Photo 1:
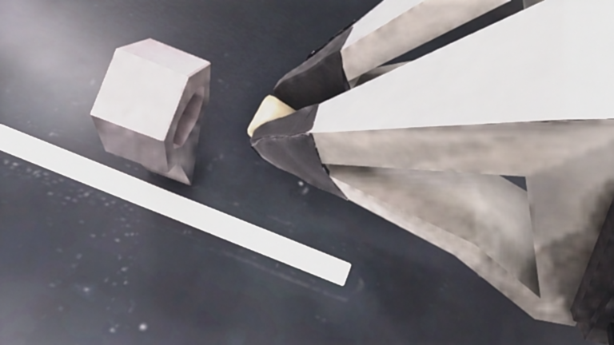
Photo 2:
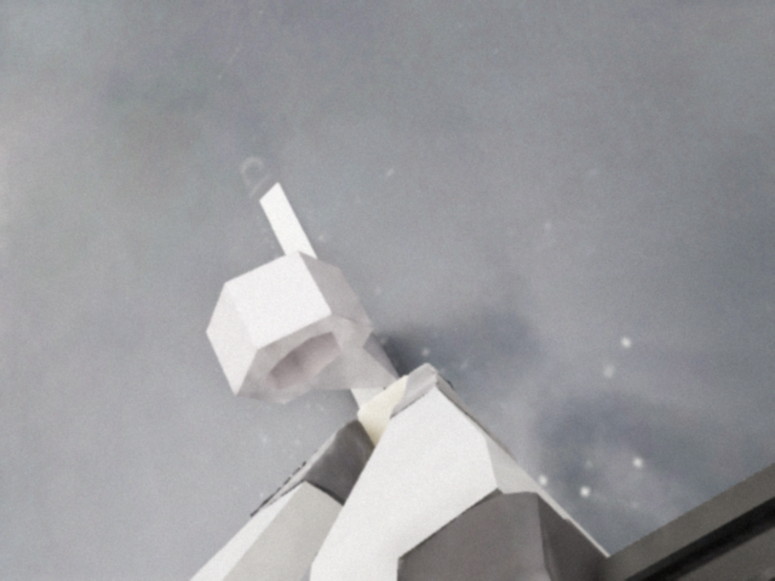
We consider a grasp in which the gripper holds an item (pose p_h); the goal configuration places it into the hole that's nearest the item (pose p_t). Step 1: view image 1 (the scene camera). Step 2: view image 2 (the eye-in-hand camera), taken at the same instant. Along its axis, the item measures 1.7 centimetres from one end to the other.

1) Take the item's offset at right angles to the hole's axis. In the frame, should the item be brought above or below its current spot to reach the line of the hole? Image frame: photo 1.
Below

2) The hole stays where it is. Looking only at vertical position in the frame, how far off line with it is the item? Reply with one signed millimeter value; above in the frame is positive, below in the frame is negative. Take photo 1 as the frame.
+8.3 mm

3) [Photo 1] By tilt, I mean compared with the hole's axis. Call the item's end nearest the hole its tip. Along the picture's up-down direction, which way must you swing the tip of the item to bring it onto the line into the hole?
Downward

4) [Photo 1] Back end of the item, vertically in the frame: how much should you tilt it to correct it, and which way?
10.3°, up

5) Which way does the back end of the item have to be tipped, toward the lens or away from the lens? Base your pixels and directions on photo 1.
Toward the lens

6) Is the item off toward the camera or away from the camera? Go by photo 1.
away from the camera
